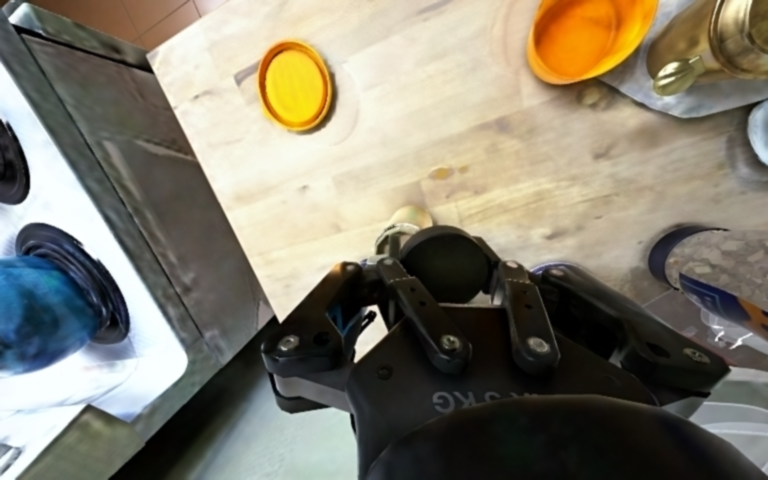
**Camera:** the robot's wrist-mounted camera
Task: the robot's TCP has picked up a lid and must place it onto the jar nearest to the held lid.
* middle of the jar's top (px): [402, 257]
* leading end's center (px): [438, 263]
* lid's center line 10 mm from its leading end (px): [441, 272]
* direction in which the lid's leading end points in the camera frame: [0.04, -0.38, 0.92]
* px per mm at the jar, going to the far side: 1.2
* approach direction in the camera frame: [0.19, -0.31, 0.93]
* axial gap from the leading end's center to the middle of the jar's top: 29.2 mm
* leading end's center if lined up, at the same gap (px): [396, 275]
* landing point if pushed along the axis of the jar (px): [437, 247]
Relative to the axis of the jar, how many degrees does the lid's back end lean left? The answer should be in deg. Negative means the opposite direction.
-8.9
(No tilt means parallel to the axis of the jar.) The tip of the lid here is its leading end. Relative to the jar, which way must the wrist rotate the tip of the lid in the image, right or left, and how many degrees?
Right, 8.9 degrees
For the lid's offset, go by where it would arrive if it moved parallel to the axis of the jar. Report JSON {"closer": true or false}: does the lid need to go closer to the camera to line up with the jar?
{"closer": false}
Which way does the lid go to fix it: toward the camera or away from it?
Away from the camera, 11.9 mm.
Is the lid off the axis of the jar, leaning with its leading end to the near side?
yes
